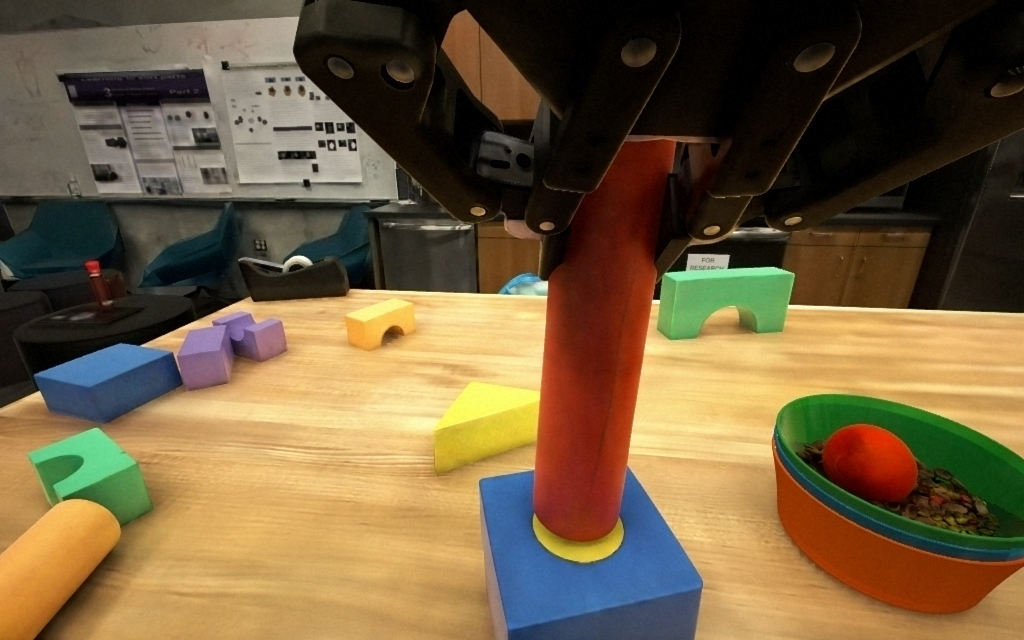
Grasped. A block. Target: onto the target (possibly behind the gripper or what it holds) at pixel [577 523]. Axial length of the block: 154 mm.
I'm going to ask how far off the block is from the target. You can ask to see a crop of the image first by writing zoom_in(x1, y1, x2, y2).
zoom_in(330, 170, 780, 620)
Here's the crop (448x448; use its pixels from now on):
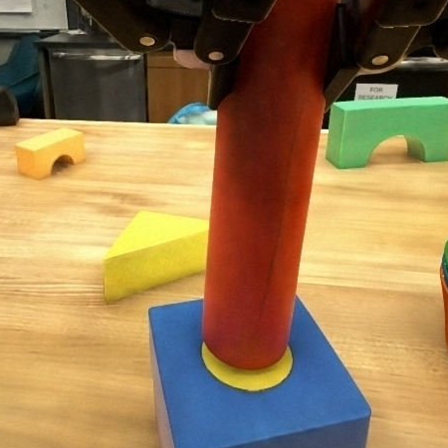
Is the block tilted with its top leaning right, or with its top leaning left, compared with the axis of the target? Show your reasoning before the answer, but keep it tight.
Bottom at (244, 335)
50 mm back along its center line: (255, 240)
If it were straight, that would be at (248, 237)
The difference has a component of 7.1 px right
At about 2.55 px/mm, that's 7.1 / 2.55 = 2.8 mm
Its top leans asin(2.8 / 50) = 3° that way, so its bottom points left
So: right
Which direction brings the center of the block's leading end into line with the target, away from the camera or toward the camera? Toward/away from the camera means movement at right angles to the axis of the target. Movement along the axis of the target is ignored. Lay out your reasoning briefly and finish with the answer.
Bottom at (244, 335), target at (246, 351)
Gap along the axis ≈ 2.7 mm
Pushed straight on, it lands at (243, 340)
Its miss has a component of 10.4 px away from the camera
Scale that way ≈ 1.75 px/mm
Offset = 10.4 / 1.75 = 5.9 mm
So: toward
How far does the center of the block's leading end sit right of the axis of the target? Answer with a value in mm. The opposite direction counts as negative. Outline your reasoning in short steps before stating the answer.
Bottom at (244, 335), target at (246, 351)
Gap along the axis ≈ 2.7 mm
Pushed straight on, it lands at (243, 340)
Its miss has a component of 3.4 px left
Scale that way ≈ 2.33 px/mm
Offset = 3.4 / 2.33 = 1.5 mm
So: -1.5
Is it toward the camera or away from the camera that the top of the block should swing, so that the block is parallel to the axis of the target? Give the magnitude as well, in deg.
away, 1°
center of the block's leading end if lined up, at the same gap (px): (247, 346)
